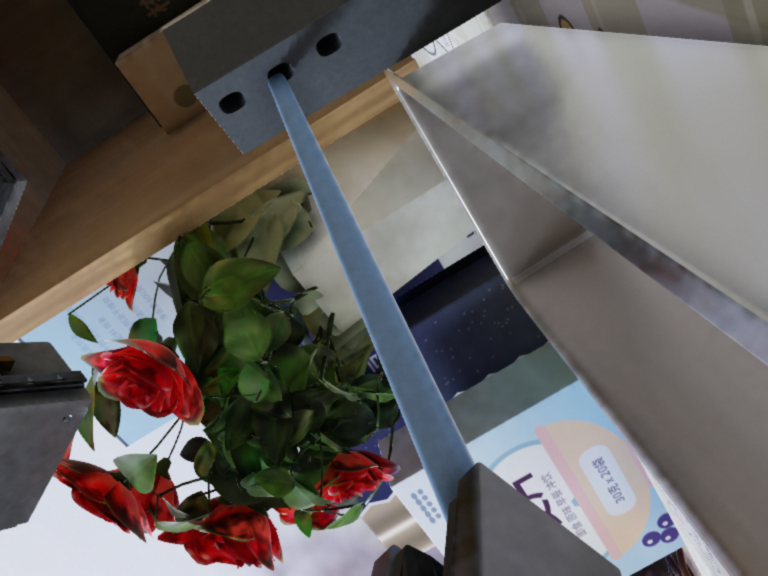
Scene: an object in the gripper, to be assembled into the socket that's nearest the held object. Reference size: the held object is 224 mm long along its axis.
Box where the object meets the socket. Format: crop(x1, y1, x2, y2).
crop(230, 30, 350, 150)
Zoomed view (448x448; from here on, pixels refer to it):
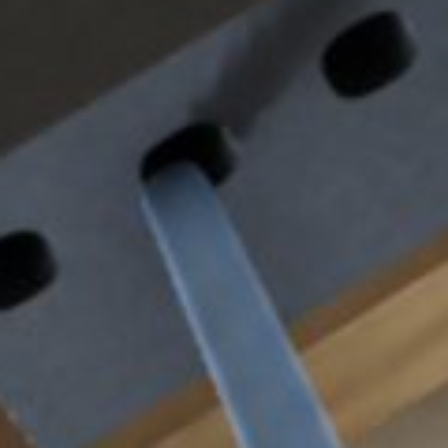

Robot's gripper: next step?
Swing the object's tail end 2 degrees right and 23 degrees farther from the camera, pivoting on its leading end. Move the object 1.8 mm right. Then guide it straight in.

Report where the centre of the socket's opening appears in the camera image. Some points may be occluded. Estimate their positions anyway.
(189, 164)

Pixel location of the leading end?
(175, 191)

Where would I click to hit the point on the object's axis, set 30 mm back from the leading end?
(262, 384)

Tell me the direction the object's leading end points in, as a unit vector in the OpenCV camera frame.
[-0.28, -0.60, 0.75]

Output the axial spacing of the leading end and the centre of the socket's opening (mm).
1.6 mm

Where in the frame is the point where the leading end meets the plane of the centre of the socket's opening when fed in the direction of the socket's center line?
(167, 176)
